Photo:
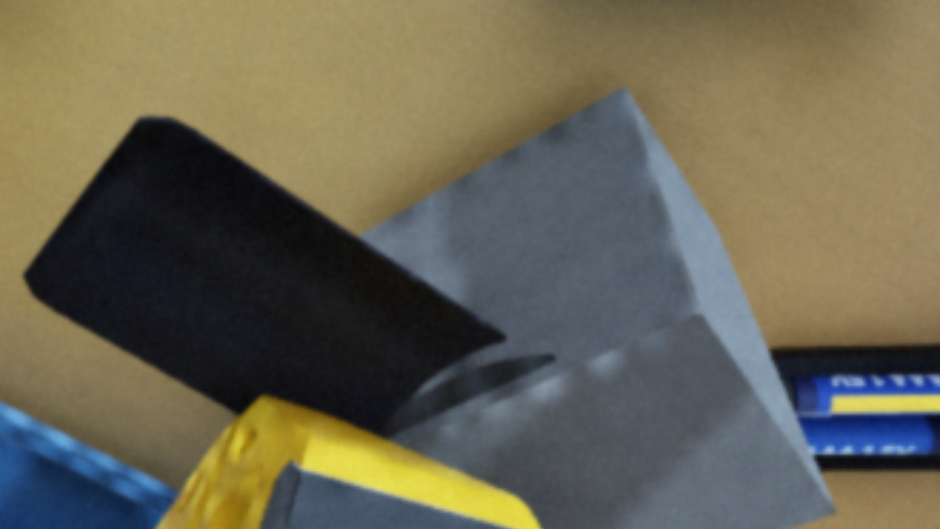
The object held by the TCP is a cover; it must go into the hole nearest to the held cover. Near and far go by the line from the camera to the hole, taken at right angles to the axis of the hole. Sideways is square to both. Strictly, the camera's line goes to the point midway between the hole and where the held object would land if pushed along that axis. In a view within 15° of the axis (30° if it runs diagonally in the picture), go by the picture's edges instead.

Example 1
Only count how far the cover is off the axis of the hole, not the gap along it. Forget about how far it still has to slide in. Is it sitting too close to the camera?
Yes
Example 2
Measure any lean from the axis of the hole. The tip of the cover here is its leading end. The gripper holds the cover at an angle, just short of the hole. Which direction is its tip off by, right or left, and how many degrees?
Right, 16.8 degrees
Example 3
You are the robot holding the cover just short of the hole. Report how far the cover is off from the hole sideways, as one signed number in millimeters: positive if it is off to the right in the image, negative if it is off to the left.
-3.5 mm
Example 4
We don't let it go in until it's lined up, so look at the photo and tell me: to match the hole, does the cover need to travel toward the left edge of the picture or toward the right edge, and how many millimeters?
Toward the right edge, 3.5 mm
